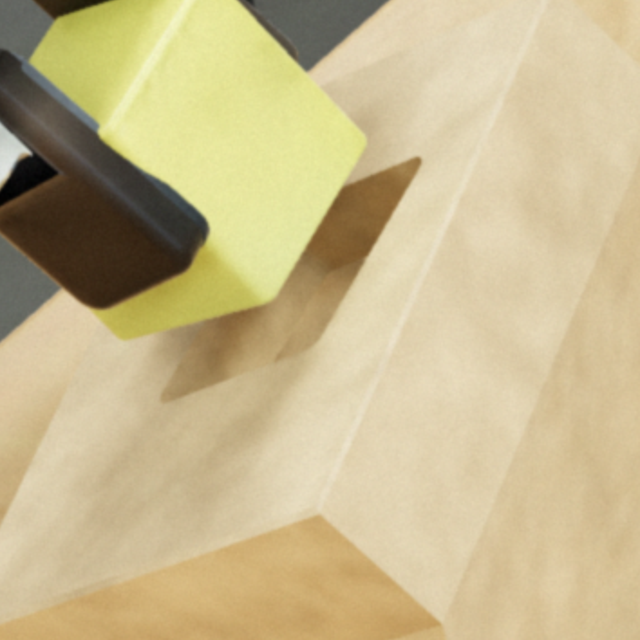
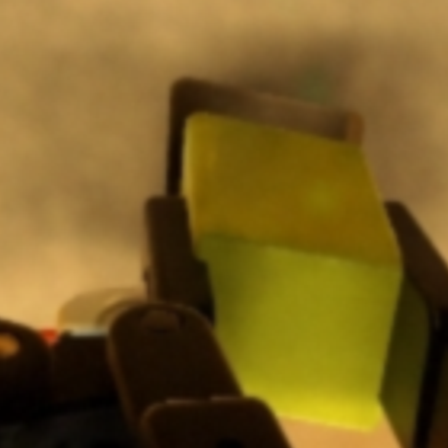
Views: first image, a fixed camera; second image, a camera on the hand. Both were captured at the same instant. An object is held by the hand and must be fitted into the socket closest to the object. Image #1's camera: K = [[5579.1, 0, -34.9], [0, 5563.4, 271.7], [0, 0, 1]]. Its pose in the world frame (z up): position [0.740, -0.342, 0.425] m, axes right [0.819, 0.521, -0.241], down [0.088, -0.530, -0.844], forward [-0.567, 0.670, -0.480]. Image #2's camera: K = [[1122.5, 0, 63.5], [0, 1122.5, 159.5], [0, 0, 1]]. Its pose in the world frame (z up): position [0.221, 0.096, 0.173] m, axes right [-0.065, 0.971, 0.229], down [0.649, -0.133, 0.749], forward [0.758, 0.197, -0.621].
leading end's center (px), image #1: (245, 242)
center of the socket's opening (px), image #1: (289, 280)
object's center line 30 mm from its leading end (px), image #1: (99, 91)
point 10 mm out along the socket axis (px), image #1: (237, 232)
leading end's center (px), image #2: (267, 203)
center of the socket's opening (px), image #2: (261, 183)
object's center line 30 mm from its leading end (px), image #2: (291, 319)
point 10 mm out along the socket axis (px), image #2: (269, 209)
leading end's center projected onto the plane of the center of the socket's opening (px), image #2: (260, 182)
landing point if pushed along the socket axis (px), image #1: (288, 281)
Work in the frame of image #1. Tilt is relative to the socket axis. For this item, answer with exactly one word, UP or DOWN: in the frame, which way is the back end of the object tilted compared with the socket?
UP
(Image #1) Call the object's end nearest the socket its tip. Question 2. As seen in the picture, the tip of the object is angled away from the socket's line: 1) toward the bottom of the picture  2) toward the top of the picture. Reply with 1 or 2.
1
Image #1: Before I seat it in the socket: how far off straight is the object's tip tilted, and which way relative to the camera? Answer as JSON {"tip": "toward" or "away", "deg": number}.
{"tip": "away", "deg": 5}
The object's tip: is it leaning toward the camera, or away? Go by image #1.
away
